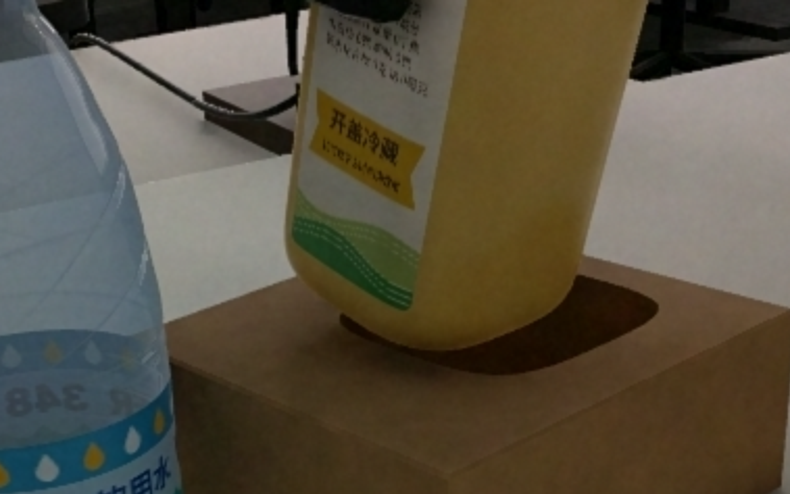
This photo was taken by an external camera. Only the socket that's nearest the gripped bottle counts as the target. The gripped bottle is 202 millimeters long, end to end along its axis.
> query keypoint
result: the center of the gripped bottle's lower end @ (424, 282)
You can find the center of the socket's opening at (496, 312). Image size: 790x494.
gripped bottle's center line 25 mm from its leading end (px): (440, 191)
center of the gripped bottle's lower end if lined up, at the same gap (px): (496, 276)
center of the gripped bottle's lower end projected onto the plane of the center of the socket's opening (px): (424, 317)
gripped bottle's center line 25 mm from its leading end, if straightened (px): (421, 184)
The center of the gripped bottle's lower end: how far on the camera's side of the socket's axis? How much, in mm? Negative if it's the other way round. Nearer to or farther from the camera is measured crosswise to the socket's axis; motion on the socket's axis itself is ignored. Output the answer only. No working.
2.3
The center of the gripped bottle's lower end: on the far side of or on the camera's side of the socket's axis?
camera's side
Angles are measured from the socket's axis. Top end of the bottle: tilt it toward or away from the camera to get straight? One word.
away
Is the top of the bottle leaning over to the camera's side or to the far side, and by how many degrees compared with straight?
To the camera's side, 9.3 degrees.
